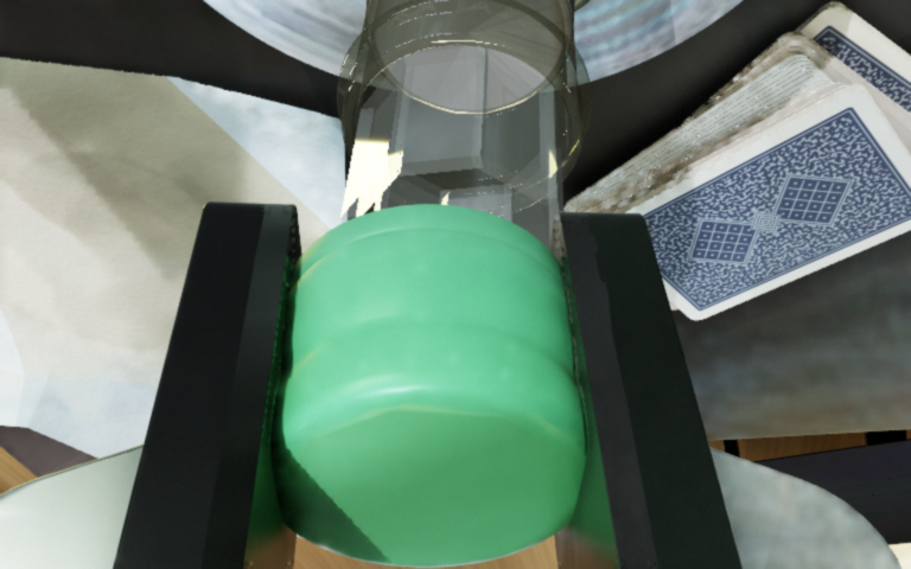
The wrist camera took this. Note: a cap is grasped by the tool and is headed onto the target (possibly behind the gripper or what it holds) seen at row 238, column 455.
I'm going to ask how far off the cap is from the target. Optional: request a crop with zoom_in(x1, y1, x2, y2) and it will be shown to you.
zoom_in(200, 59, 710, 569)
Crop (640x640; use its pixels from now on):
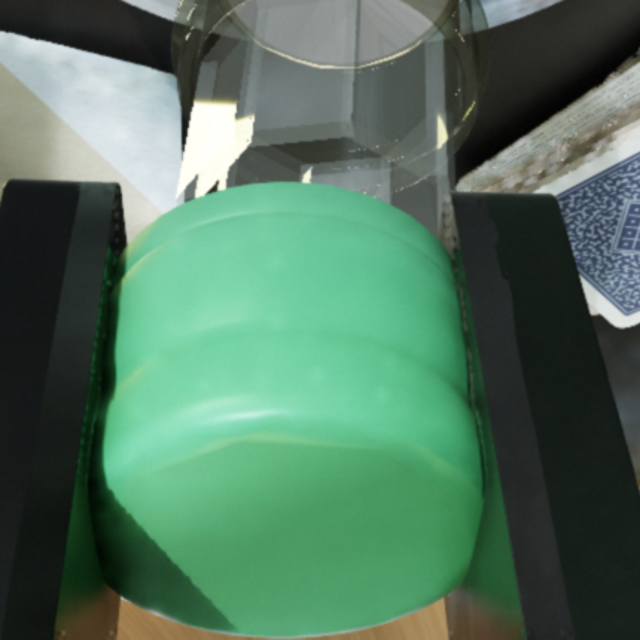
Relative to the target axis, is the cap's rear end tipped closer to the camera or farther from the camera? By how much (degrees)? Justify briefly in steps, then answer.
If it were straight, the cap would be seen about 52° from end-on
It's seen about 48° from end-on
Its rear end leans 52 - 48 = 4° closer to the camera, so its leading end points farther from the camera
=> Closer, 4°
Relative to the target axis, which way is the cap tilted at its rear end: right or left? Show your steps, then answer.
Leading end at (285, 314)
10 mm back along its center line: (286, 429)
If it were straight, that would be at (275, 435)
The difference has a component of 10.8 px right
At about 15.53 px/mm, that's 10.8 / 15.53 = 0.7 mm
Its rear end leans asin(0.7 / 10) = 4° that way, so its leading end points left
=> Right
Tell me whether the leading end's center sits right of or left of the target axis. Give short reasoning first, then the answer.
Leading end at (285, 314), target at (319, 225)
Gap along the axis ≈ 5.4 mm
Pushed straight on, it lands at (290, 255)
Its miss has a component of 26.1 px left
Scale that way ≈ 13.84 px/mm
Offset = 26.1 / 13.84 = 1.9 mm
=> Left
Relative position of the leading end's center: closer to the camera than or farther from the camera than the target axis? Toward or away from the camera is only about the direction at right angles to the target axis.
Farther
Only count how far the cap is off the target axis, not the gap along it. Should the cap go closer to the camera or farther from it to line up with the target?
Closer
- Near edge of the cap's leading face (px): (293, 178)
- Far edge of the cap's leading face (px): (279, 422)
